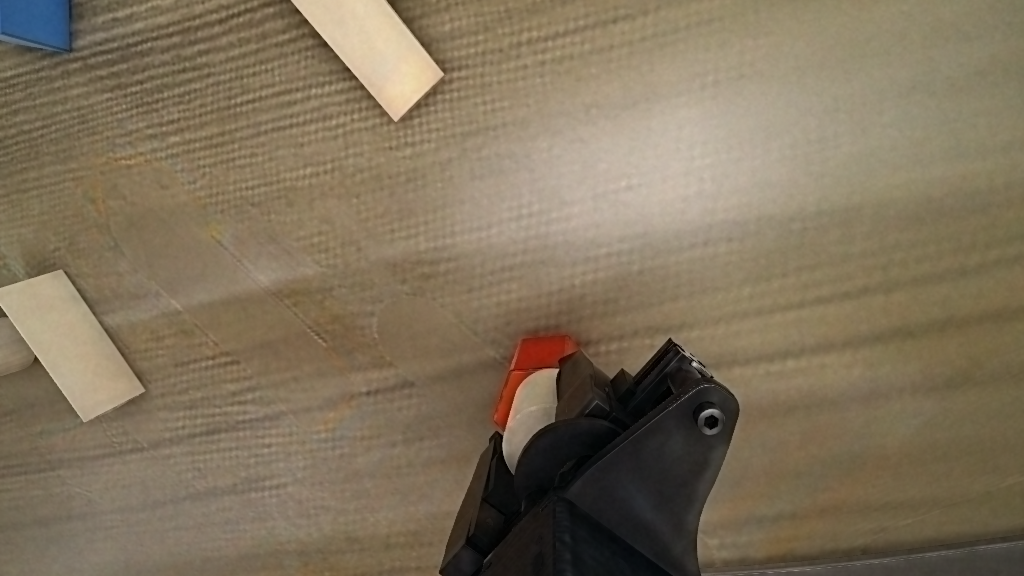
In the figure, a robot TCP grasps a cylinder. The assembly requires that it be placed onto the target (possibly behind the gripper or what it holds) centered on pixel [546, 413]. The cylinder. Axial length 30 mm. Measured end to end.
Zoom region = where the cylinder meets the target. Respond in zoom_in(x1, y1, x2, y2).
zoom_in(430, 310, 670, 550)
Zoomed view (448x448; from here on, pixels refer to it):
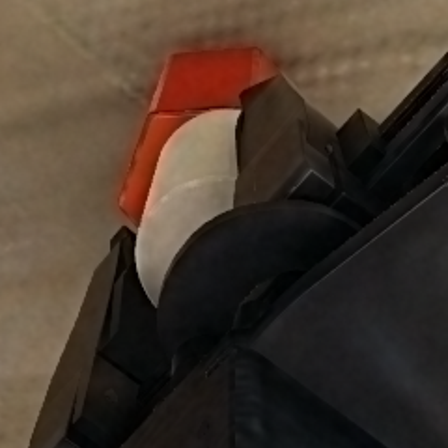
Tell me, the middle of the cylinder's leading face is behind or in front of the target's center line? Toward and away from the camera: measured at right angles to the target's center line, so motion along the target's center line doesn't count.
In front
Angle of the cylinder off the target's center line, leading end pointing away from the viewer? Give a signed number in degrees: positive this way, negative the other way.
0
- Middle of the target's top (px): (218, 193)
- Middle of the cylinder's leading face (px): (232, 180)
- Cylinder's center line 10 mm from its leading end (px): (230, 204)
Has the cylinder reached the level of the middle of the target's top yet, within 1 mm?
No
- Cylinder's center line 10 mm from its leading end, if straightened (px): (230, 204)
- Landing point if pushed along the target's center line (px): (234, 158)
